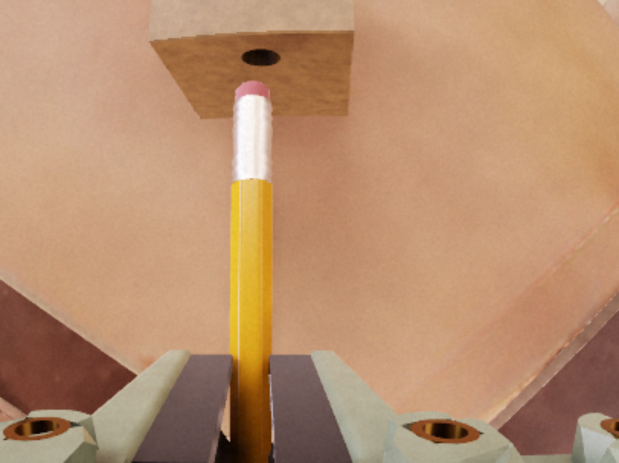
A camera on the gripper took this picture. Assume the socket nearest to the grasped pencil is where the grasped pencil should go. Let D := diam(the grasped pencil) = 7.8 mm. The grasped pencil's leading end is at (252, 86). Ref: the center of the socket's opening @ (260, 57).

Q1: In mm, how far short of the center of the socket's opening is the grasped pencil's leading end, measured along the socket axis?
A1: 9.8 mm
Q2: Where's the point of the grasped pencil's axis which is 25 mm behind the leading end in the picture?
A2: (251, 199)
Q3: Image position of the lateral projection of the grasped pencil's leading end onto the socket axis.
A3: (260, 97)
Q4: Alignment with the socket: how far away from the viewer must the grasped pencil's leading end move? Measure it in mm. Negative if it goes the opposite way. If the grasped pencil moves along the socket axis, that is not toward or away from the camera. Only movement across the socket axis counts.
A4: 5.4
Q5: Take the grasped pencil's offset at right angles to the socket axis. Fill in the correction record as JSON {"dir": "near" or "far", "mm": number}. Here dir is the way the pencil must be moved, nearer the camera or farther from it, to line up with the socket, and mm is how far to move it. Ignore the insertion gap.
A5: {"dir": "far", "mm": 5.4}
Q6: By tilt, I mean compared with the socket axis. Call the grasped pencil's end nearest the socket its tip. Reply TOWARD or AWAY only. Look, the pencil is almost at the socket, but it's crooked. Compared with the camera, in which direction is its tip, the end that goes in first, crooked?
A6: AWAY
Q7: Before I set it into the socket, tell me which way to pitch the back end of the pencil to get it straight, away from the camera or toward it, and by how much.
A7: Away from the camera by 5°
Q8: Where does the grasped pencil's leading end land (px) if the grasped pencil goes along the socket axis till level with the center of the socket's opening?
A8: (253, 46)
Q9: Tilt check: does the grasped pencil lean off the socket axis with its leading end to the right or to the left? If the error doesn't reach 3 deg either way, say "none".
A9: none
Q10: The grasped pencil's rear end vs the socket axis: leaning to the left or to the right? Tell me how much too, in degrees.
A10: 1 deg right
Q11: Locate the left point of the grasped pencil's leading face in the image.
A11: (235, 86)
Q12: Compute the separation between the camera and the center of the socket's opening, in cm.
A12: 12.7 cm
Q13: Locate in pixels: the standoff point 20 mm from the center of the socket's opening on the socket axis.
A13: (259, 140)
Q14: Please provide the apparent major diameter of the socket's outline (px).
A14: 39
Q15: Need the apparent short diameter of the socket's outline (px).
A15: 17
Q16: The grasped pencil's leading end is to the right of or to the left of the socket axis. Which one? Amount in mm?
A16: 1.5 mm left
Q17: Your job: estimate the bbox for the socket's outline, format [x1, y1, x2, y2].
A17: [241, 49, 280, 66]
